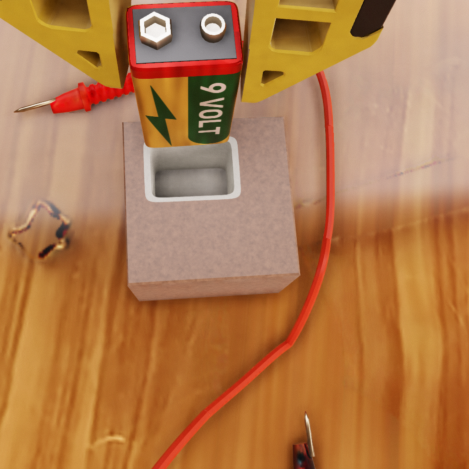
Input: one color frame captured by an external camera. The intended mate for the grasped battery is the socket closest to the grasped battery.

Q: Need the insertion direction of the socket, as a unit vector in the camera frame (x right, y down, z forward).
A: [-0.08, 0.22, 0.97]
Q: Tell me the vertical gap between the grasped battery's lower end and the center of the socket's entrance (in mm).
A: 33
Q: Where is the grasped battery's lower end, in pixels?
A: [185, 120]
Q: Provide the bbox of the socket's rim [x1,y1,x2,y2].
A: [149, 139, 235, 198]
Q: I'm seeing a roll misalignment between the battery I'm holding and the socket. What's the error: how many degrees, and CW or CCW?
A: 1.9° CCW
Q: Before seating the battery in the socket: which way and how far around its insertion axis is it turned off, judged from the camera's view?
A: counterclockwise 1.9°
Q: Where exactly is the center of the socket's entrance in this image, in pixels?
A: [192, 168]
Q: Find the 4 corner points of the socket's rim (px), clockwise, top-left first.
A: [149, 142], [230, 139], [235, 194], [151, 198]
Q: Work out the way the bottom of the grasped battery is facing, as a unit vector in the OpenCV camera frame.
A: [-0.08, 0.21, 0.97]
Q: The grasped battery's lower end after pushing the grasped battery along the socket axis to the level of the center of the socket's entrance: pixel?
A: [186, 160]
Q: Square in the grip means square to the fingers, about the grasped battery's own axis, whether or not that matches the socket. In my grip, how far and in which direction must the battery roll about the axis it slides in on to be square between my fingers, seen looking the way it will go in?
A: 9.4° clockwise
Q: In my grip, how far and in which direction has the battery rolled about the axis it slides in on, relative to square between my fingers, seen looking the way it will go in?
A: 9.4° counterclockwise
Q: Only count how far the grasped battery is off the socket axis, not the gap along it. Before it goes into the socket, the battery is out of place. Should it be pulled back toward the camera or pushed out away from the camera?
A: Pulled back
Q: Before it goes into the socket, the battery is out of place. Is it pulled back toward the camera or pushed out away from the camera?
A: Pushed out
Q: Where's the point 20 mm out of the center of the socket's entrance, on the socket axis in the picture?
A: [192, 146]
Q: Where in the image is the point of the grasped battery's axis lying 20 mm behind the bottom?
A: [185, 89]
